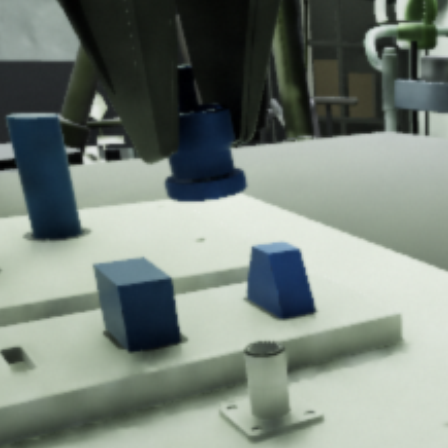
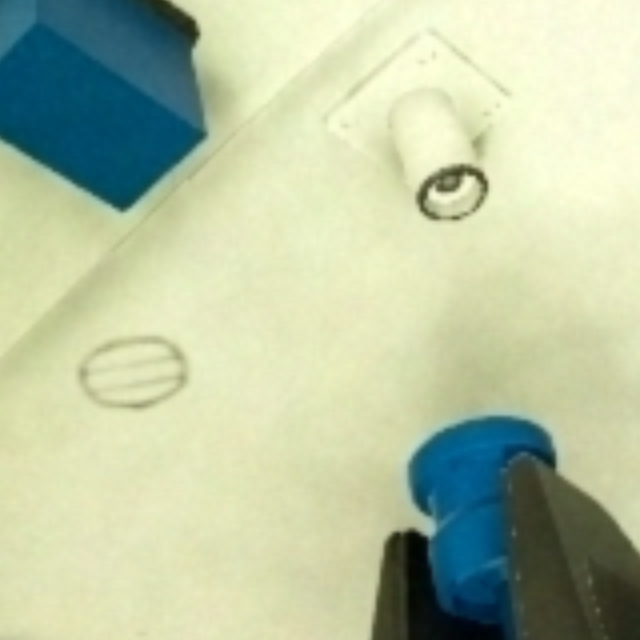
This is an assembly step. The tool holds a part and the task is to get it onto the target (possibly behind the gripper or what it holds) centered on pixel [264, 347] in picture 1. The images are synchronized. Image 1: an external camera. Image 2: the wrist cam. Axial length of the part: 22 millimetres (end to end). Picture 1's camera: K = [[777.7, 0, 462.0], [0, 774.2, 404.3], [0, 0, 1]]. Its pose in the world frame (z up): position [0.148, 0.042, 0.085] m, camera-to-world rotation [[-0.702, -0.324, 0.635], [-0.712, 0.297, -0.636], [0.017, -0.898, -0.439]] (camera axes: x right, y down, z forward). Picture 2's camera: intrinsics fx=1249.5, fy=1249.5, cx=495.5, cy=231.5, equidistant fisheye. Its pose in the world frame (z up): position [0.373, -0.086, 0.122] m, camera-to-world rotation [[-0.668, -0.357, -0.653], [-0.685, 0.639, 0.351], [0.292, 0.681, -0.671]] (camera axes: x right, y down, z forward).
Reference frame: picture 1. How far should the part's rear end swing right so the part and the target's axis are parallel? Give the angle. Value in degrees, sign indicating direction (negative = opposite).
5.2

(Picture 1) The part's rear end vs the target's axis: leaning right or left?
Left

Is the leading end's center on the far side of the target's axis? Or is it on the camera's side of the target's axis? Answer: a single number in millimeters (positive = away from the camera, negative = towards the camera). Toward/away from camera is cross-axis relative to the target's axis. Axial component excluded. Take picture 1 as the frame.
-1

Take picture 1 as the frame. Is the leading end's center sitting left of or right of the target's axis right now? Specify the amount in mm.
Left, 7 mm

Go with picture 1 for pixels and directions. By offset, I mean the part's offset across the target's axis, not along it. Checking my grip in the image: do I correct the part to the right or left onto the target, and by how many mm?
Right, 7 mm
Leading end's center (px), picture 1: (208, 192)
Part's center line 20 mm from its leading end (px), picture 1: (183, 79)
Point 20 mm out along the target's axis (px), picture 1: (254, 254)
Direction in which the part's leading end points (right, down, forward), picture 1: [0.06, 0.88, 0.48]
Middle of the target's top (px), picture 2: (454, 196)
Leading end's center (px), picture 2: (478, 456)
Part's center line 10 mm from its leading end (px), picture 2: (500, 545)
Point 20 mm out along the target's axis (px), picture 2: (506, 325)
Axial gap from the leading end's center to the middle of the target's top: 33 mm
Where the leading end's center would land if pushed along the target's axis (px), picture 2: (397, 228)
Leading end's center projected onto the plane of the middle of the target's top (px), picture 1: (228, 352)
